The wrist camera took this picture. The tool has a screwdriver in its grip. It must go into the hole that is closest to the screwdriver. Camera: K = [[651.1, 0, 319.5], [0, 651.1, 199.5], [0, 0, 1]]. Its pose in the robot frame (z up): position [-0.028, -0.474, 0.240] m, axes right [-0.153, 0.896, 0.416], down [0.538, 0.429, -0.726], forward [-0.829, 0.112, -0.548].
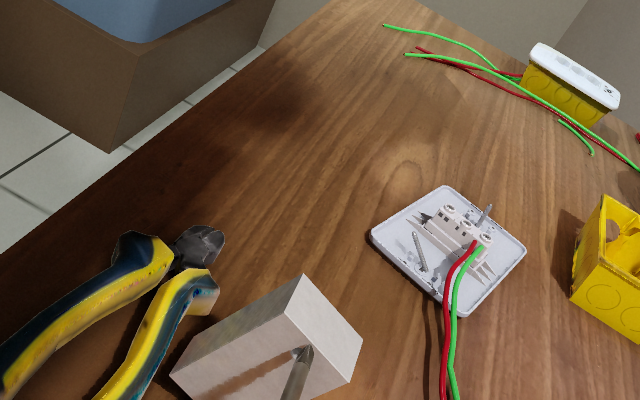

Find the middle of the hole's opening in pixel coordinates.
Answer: x=299, y=354
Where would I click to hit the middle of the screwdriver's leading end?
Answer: x=309, y=344
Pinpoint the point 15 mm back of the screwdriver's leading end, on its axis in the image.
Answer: x=300, y=369
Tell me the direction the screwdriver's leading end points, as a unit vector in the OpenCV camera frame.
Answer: [0.19, -0.35, 0.92]
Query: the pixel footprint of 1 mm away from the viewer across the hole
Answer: 1.9
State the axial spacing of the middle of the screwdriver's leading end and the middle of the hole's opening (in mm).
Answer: 1.0
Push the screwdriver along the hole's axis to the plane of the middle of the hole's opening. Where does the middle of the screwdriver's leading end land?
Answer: x=310, y=342
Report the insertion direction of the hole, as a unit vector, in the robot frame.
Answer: [-0.99, 0.13, 0.00]
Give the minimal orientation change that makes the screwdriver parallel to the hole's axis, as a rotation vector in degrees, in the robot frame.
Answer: [1, 10, 0]
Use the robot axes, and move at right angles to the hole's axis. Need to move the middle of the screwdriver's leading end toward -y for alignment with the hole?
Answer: Yes
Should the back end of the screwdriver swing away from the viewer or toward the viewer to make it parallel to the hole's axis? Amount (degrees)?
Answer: 10° away
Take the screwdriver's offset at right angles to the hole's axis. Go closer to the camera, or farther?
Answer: Farther.
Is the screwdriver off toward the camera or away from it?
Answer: toward
